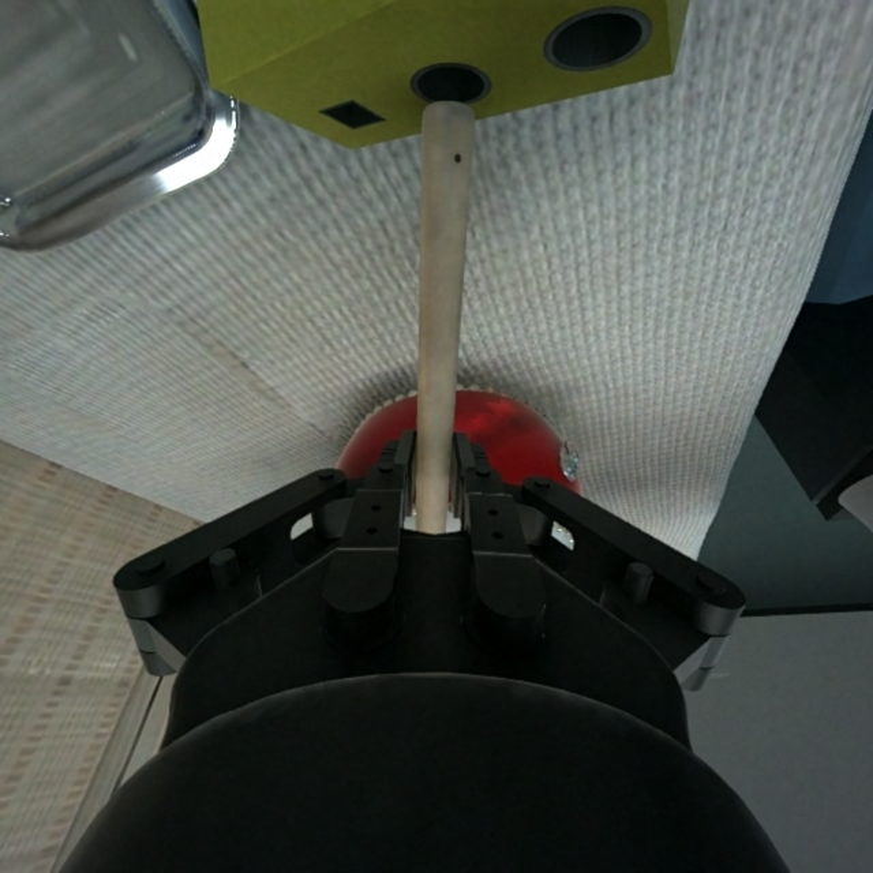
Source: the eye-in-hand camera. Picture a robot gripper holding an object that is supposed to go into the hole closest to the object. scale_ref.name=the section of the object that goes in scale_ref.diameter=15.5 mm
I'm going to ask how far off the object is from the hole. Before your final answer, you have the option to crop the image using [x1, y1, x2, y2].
[320, 0, 610, 290]
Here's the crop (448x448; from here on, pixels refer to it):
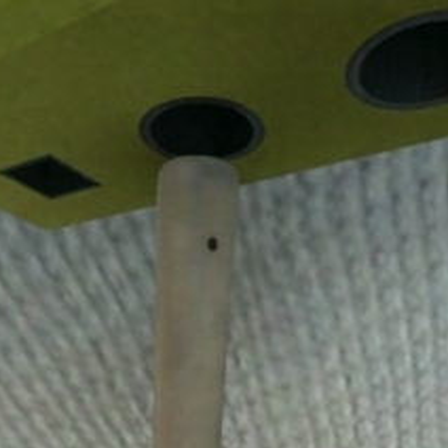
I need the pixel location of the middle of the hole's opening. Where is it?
(201, 133)
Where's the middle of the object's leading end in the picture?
(199, 165)
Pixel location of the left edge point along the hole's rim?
(149, 131)
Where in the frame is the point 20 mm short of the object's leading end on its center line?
(193, 293)
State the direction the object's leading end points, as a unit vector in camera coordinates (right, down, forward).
[0.04, -0.88, -0.48]
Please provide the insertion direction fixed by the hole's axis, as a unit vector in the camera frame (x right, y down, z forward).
[0.03, -0.92, -0.38]
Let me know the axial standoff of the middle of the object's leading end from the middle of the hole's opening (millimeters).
3
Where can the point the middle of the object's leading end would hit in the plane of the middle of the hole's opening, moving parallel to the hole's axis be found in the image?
(199, 145)
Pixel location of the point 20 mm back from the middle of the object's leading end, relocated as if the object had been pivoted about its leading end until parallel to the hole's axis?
(194, 291)
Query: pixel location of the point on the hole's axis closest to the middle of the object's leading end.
(201, 154)
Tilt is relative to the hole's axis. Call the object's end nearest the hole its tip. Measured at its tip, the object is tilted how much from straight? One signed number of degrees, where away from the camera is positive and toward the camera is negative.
-6°
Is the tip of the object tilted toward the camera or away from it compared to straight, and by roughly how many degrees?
Toward the camera, 6°
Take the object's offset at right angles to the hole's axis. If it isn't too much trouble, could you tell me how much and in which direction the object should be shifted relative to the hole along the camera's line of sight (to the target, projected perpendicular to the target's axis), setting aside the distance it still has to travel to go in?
4 mm toward the camera
